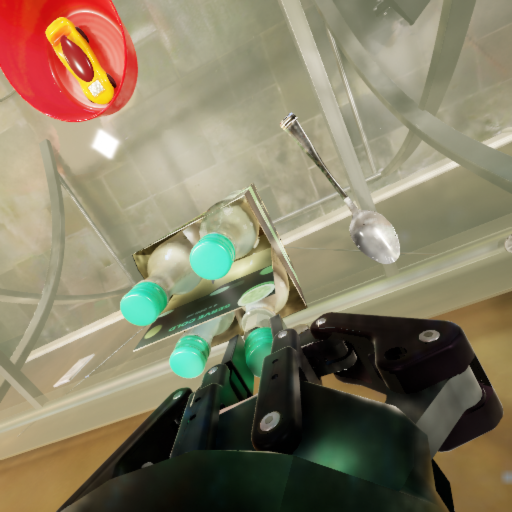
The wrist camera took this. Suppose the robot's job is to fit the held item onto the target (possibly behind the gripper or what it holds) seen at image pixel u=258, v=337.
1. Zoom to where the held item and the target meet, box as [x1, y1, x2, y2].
[210, 290, 310, 390]
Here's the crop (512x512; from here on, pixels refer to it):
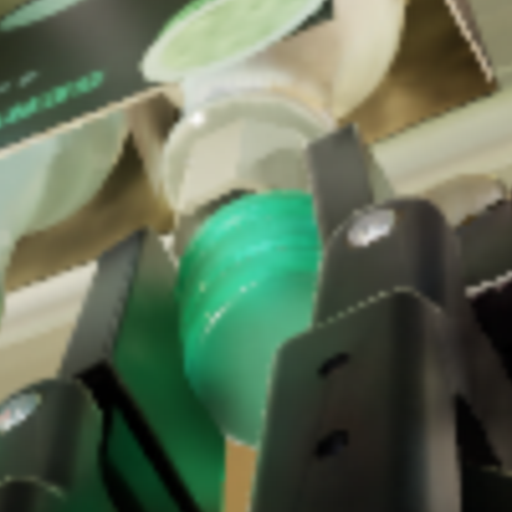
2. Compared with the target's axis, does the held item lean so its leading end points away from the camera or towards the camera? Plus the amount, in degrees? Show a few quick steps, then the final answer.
Leading end at (277, 277)
10 mm back along its center line: (287, 328)
If it were straight, that would be at (274, 333)
The difference has a component of 5.2 px towards the camera
At about 6.86 px/mm, that's 5.2 / 6.86 = 0.8 mm
Its tail end leans asin(0.8 / 10) = 5° that way, so its leading end points away from the camera
Answer: 5° away
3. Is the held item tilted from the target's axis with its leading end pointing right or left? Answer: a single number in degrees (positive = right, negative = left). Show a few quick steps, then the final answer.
Leading end at (277, 277)
10 mm back along its center line: (287, 328)
If it were straight, that would be at (274, 333)
The difference has a component of 12.9 px right
At about 8.52 px/mm, that's 12.9 / 8.52 = 1.5 mm
Its tail end leans asin(1.5 / 10) = 9° that way, so its leading end points left
Answer: -9
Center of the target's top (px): (248, 245)
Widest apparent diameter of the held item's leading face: 204 px
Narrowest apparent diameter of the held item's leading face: 174 px
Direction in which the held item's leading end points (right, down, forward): [-0.09, -0.28, 0.96]
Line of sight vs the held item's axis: 36°
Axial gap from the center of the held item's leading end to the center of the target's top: 5.1 mm
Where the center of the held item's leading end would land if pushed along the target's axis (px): (278, 251)
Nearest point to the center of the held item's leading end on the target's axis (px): (245, 271)
